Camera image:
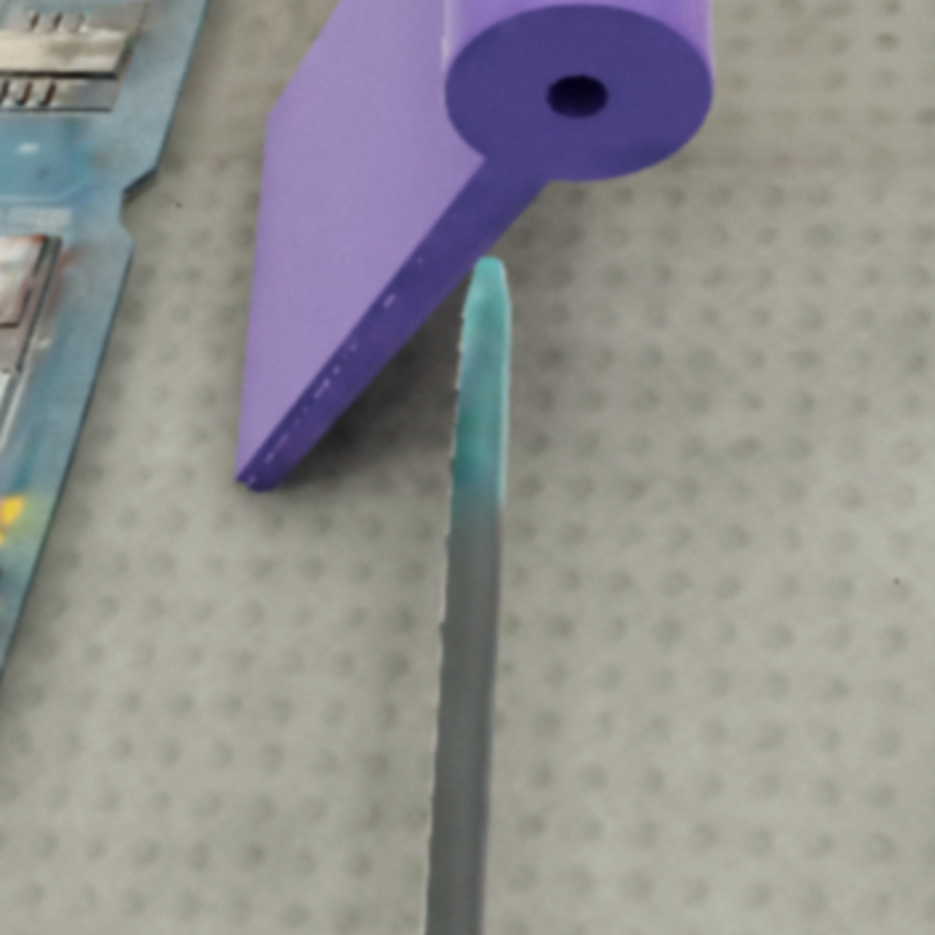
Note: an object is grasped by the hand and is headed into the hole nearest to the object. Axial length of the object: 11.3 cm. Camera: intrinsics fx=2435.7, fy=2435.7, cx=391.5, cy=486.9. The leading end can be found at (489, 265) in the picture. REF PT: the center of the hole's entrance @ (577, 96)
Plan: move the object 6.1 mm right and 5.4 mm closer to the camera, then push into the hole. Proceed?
Yes. It's already straight, so go ahead.
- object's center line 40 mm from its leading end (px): (461, 780)
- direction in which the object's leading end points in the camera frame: [0.06, -0.85, 0.52]
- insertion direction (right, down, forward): [0.04, -0.85, 0.53]
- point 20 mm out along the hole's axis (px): (576, 324)
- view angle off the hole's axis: 49°
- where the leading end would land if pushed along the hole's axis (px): (492, 145)
